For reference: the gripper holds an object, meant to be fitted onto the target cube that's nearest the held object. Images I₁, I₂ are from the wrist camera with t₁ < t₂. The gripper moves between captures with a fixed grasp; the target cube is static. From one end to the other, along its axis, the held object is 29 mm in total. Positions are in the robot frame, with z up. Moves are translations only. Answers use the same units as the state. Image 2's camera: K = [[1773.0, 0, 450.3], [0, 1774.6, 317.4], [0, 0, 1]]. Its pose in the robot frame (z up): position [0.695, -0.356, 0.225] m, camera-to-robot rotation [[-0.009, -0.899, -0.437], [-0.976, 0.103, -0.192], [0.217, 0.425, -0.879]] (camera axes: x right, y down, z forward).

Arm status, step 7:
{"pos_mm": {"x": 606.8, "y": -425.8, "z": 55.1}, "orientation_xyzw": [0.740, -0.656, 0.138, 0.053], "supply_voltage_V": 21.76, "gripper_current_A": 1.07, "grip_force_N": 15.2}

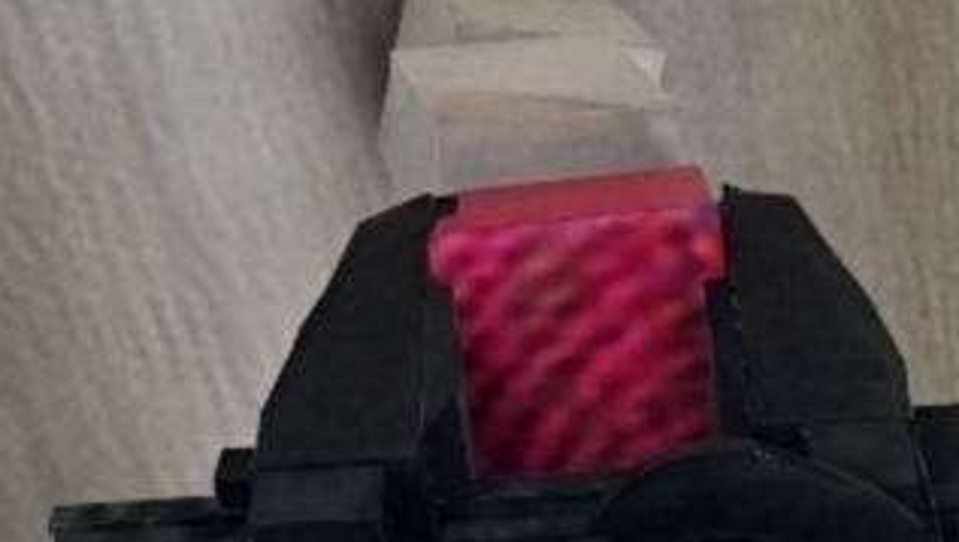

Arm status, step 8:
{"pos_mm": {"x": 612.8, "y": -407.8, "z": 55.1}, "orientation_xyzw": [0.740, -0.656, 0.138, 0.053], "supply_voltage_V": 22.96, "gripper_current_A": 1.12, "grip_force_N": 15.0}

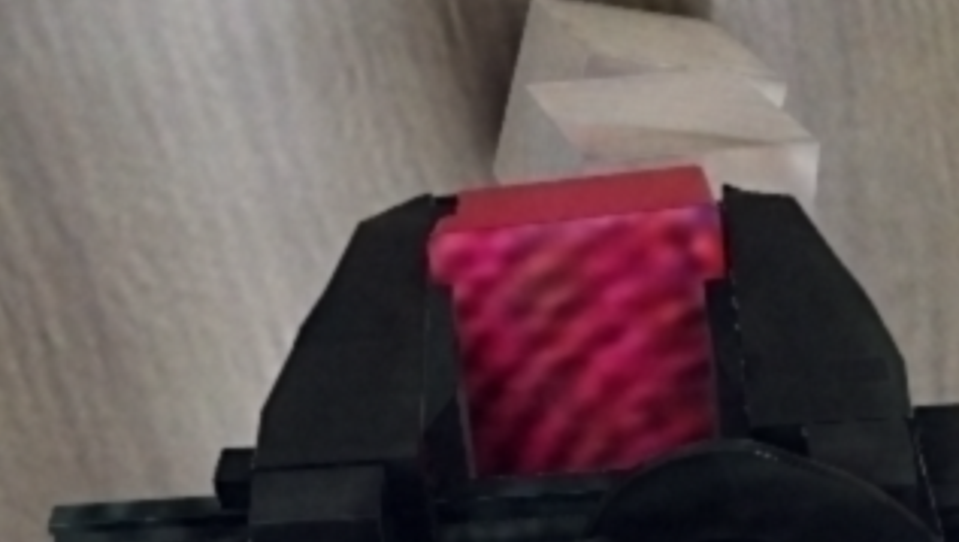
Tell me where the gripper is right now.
{"x": 612.8, "y": -407.8, "z": 55.1}
